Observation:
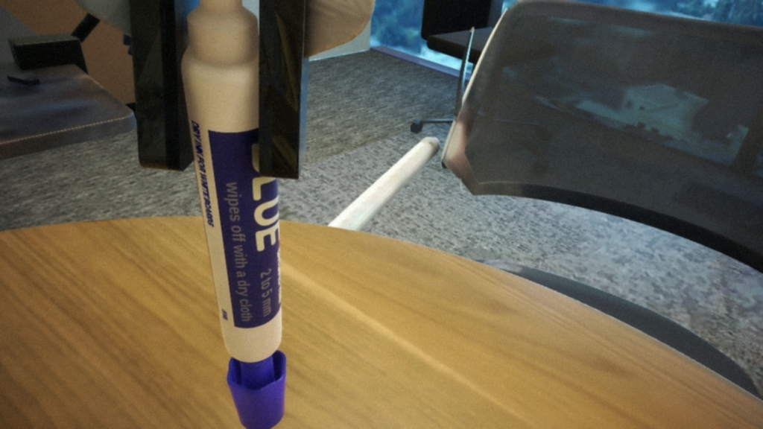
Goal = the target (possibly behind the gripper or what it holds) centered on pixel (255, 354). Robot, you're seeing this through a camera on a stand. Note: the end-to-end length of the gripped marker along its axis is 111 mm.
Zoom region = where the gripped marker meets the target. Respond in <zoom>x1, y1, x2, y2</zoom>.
<zoom>150, 220, 330, 400</zoom>
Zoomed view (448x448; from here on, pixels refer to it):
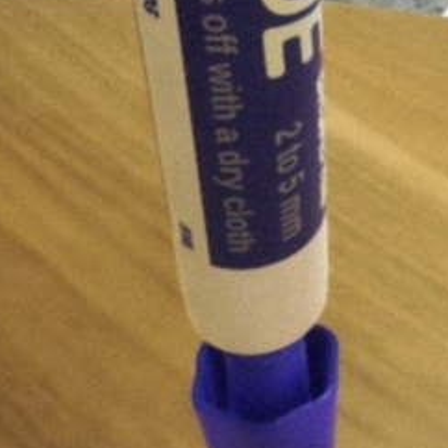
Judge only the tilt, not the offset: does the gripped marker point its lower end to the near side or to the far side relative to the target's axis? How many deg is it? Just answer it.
9.7° to the far side
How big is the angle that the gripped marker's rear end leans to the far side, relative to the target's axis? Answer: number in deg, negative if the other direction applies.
-9.7
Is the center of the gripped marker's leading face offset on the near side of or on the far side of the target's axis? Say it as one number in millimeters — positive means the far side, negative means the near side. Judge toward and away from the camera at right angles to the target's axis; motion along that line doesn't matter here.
0
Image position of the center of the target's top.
[263, 335]
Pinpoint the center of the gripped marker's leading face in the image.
[257, 294]
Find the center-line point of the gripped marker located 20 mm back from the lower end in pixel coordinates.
[247, 192]
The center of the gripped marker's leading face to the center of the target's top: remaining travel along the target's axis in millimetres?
8 mm
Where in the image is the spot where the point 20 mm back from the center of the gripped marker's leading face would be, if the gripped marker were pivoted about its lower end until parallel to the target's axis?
[244, 171]
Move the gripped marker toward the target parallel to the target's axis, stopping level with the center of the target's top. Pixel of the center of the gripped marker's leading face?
[262, 338]
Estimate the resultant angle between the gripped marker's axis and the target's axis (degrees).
9.7
